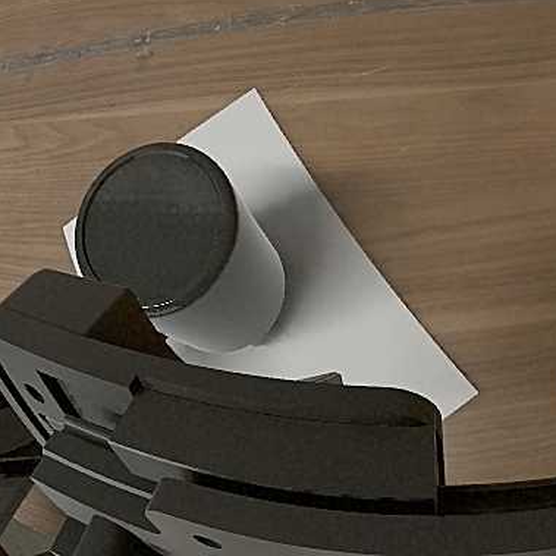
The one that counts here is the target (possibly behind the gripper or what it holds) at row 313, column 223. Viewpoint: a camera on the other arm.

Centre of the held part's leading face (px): (218, 285)
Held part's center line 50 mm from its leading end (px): (189, 259)
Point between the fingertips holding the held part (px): (134, 325)
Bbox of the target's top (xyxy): [62, 87, 479, 546]
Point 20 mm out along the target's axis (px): (210, 310)
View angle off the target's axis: 27 degrees
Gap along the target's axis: 20 mm
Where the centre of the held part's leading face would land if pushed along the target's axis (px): (231, 288)
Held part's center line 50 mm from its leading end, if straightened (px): (180, 272)

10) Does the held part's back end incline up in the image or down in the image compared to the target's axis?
Up

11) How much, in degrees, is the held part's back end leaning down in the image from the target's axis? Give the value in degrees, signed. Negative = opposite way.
-10

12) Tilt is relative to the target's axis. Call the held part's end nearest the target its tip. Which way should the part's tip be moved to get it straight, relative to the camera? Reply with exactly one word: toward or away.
toward

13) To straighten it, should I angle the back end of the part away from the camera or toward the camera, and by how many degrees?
Away from the camera, 4 degrees

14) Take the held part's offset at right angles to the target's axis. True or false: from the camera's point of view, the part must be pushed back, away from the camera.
True
